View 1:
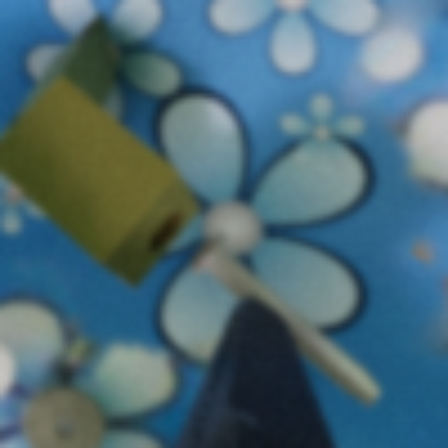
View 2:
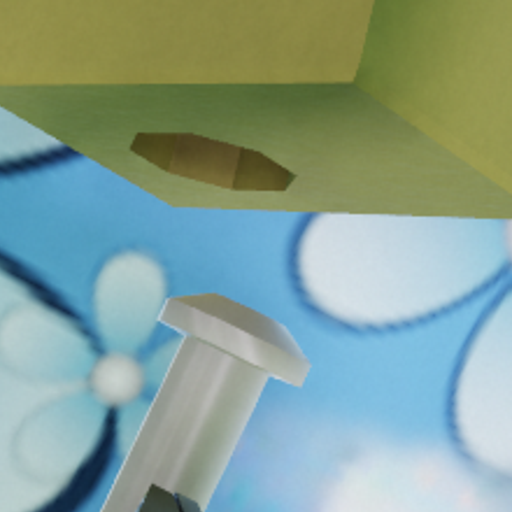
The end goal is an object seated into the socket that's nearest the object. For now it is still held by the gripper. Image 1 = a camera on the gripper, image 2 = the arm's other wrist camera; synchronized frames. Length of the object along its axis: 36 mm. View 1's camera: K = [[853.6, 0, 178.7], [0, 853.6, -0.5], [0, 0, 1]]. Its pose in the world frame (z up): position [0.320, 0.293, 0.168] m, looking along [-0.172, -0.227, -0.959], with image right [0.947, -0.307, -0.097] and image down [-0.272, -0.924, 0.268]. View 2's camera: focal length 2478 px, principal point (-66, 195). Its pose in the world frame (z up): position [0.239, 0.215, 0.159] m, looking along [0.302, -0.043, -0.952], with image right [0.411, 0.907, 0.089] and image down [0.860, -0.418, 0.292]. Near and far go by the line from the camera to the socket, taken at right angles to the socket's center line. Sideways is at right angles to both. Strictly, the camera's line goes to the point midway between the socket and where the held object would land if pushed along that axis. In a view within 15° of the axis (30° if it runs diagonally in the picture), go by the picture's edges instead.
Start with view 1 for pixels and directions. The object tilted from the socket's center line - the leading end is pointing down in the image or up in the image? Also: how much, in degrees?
0°
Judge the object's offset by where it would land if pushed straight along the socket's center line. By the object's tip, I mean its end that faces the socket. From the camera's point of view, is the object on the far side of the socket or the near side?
The near side
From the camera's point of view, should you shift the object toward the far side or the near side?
The far side
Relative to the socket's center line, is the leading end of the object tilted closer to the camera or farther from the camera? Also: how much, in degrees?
closer, 16°
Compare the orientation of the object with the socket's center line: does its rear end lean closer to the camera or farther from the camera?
farther
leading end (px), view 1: (200, 247)
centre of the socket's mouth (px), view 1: (166, 231)
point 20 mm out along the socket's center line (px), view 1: (257, 309)
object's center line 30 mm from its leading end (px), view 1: (345, 372)
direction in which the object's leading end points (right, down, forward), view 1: [-0.77, -0.62, 0.16]
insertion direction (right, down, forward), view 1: [-0.74, -0.52, 0.42]
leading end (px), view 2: (248, 309)
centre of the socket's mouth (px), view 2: (211, 162)
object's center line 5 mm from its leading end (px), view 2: (205, 398)
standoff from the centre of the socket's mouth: 7.3 mm
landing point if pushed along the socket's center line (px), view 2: (281, 174)
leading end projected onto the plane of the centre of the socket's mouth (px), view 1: (168, 219)
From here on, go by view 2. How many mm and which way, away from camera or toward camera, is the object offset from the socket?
0.9 mm toward the camera.
